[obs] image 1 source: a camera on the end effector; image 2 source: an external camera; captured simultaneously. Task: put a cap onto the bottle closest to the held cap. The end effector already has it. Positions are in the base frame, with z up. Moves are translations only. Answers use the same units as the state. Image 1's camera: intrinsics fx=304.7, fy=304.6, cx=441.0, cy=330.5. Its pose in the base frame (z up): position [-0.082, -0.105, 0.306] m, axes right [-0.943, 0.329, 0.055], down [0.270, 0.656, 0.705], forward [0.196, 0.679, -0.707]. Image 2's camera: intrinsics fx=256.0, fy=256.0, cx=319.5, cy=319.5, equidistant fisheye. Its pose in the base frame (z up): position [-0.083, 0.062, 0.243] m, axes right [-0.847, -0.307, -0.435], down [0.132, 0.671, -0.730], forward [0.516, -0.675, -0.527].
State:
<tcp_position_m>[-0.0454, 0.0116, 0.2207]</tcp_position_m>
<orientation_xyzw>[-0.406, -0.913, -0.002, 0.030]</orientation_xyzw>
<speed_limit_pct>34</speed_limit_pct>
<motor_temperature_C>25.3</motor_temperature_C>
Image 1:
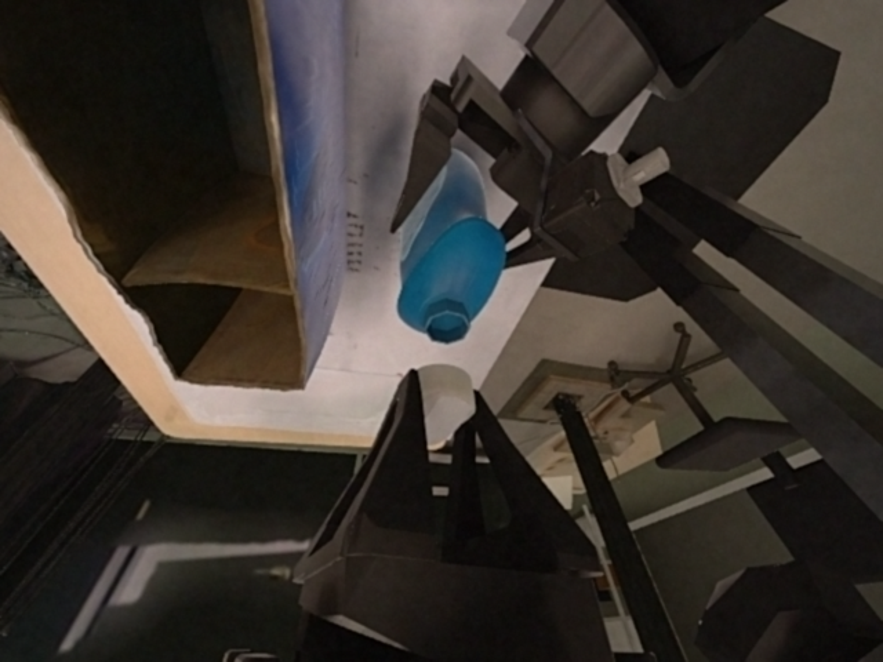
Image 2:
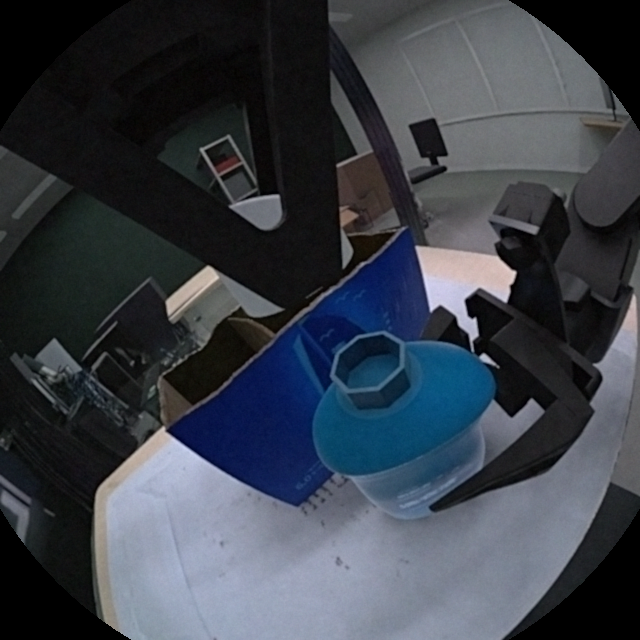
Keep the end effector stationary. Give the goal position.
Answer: [-0.0454, 0.0116, 0.2207]
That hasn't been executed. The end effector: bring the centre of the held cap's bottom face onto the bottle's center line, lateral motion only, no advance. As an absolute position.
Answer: [-0.0522, 0.0108, 0.2207]
